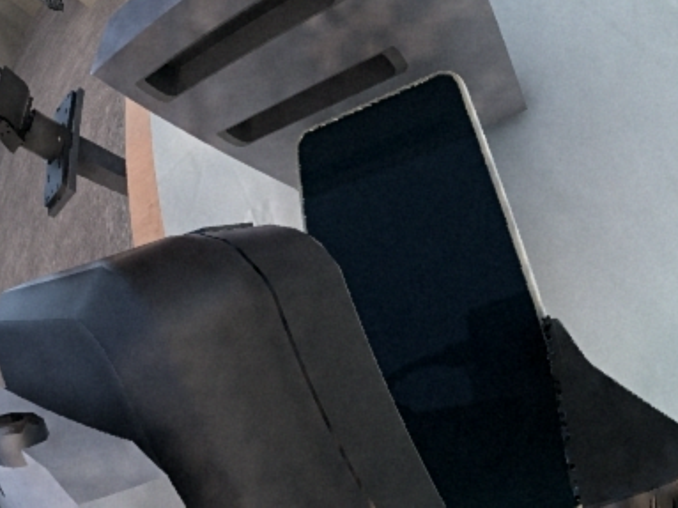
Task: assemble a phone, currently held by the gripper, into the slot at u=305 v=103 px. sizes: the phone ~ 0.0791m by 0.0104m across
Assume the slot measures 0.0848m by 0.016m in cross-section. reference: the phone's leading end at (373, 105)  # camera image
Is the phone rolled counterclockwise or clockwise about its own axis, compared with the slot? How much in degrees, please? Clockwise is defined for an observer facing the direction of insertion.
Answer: 1° clockwise
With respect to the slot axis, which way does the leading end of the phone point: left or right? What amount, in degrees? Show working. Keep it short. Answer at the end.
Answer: Leading end at (373, 105)
50 mm back along its center line: (397, 215)
If it were straight, that would be at (398, 215)
The difference has a component of 1.0 px left
At about 2.71 px/mm, that's 1.0 / 2.71 = 0.4 mm
Its tail end leans asin(0.4 / 50) = 0° that way
=> 0°
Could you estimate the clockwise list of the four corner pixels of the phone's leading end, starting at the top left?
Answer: (299, 130), (445, 66), (452, 78), (311, 139)
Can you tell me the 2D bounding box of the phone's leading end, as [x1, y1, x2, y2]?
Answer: [299, 66, 452, 139]
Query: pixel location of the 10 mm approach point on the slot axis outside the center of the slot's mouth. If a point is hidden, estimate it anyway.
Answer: (307, 122)
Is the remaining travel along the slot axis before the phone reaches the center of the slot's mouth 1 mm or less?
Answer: No
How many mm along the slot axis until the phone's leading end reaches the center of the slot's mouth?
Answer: 7.4 mm
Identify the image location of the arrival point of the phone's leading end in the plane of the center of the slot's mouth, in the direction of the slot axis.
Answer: (370, 91)
